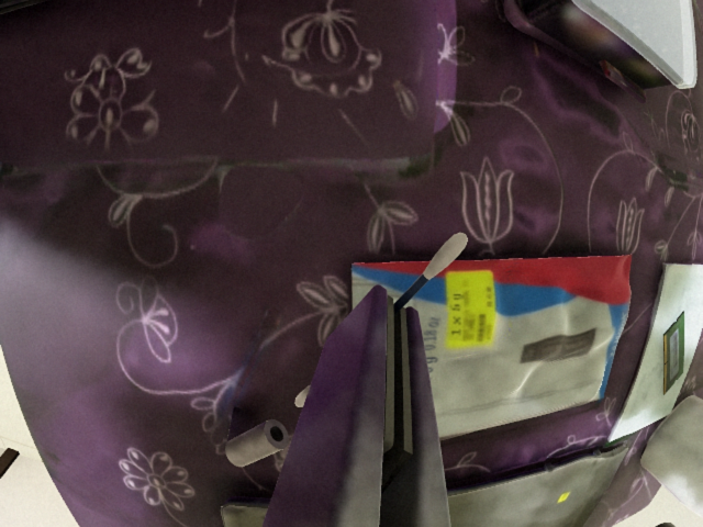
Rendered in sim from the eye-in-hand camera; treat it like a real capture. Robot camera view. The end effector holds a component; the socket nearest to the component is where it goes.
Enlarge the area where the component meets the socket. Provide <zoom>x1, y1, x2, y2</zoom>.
<zoom>230, 370, 340, 480</zoom>
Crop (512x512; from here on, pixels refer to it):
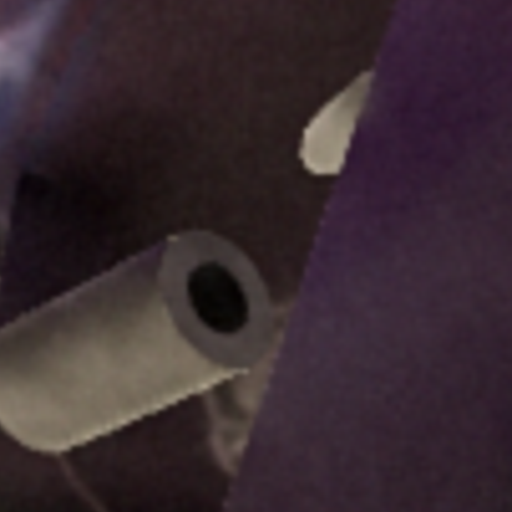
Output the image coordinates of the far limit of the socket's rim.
(240, 285)
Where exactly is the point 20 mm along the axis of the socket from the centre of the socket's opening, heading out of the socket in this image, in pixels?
(395, 205)
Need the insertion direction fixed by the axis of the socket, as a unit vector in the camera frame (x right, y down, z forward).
[-0.76, 0.58, 0.30]
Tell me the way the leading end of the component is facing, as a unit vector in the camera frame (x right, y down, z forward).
[-0.58, 0.70, 0.41]
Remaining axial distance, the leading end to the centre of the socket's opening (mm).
15 mm
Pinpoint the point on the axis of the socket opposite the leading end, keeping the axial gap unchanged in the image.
(346, 231)
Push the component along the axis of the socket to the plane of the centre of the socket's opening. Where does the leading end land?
(187, 232)
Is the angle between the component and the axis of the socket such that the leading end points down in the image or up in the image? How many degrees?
Hard to tell from this view: somewhere between 9 degrees up and 19 degrees down. A closer look or another angle would help.
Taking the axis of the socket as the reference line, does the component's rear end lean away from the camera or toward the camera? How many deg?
Hard to tell from this view: probably between 20 degrees toward and 8 degrees away. I'd look again from closer, or from another side.
